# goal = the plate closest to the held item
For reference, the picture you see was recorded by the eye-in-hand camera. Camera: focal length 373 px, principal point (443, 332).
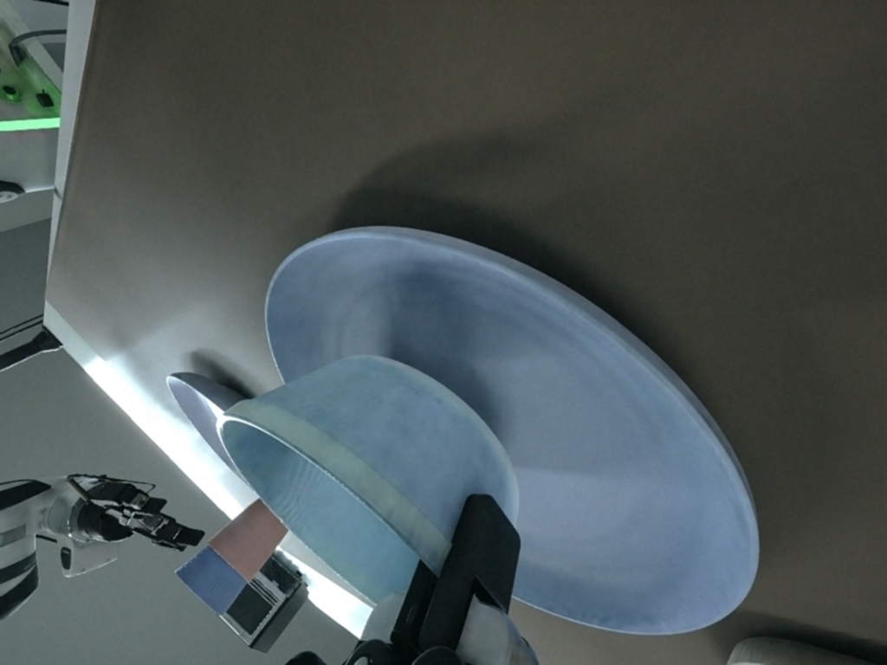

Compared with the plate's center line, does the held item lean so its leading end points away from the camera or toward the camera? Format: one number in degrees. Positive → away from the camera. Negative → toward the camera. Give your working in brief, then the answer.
If it were straight, the held item would be seen about 64° from end-on
It's seen about 64° from end-on
Its rear end leans 64 - 64 = 0°
Final answer: 0
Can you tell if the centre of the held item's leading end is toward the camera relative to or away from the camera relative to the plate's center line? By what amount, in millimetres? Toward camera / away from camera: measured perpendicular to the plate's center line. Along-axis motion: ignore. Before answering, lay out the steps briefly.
Leading end at (419, 438), plate at (444, 464)
Gap along the axis ≈ 2.7 mm
Pushed straight in, it lands at (423, 433)
Its miss has a component of 10.7 px toward the camera
Scale that way ≈ 1.02 px/mm
Offset = 10.7 / 1.02 = 10.5 mm
Final answer: Toward, 10.5 mm
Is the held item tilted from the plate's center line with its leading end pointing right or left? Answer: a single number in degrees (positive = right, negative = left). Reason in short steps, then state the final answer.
Leading end at (419, 438)
50 mm back along its center line: (339, 542)
If it were straight, that would be at (340, 542)
The difference has a component of 0.6 px left
At about 2.85 px/mm, that's 0.6 / 2.85 = 0.2 mm
Its rear end leans asin(0.2 / 50) = 0° that way
Final answer: 0
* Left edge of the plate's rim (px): (270, 328)
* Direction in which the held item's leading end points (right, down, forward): [0.52, -0.55, 0.65]
